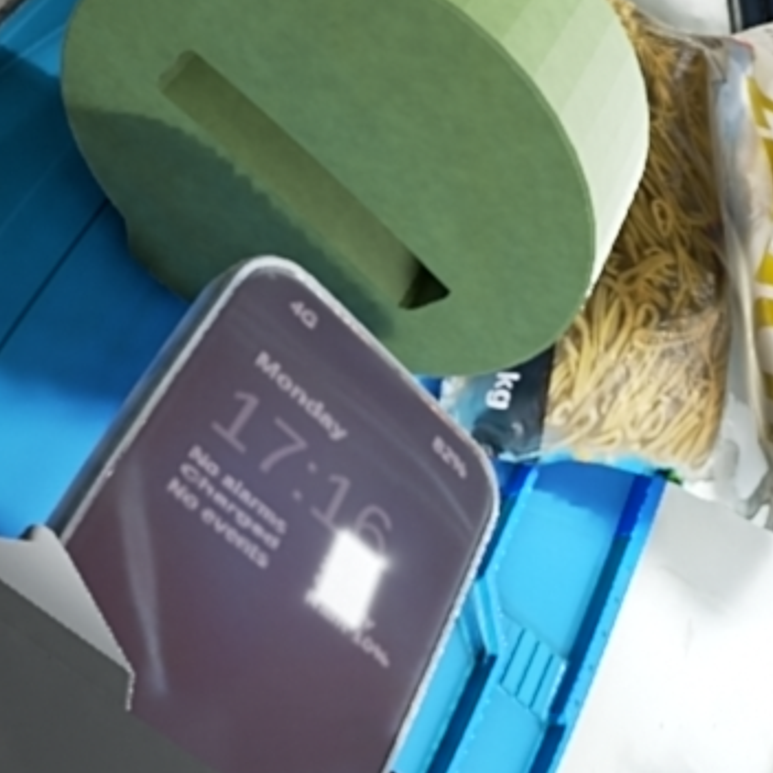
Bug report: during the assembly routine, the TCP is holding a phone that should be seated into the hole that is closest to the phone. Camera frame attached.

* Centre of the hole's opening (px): (306, 186)
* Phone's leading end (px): (381, 367)
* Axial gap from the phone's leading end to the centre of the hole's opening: 33 mm
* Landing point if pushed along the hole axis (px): (443, 260)

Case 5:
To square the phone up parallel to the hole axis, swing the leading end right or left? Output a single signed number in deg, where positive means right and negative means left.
0.4

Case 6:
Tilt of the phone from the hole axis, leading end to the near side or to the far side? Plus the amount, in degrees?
7.3° to the far side
